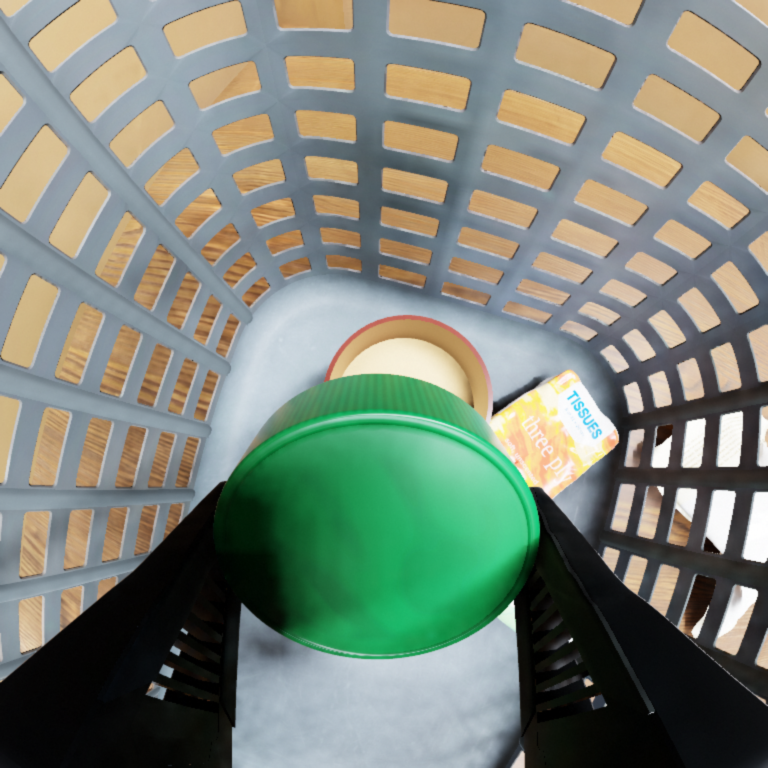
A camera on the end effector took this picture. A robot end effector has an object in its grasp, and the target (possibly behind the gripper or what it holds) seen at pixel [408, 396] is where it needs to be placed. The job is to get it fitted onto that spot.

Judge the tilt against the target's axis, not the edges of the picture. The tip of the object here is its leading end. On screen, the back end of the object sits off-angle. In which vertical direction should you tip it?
Up
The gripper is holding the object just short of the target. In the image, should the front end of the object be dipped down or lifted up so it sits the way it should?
down
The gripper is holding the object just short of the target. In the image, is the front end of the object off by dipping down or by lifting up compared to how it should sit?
up
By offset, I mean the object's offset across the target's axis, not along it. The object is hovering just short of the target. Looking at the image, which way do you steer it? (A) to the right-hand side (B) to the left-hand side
A
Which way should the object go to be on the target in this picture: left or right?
right
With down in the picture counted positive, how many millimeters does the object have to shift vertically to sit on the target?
-33 mm
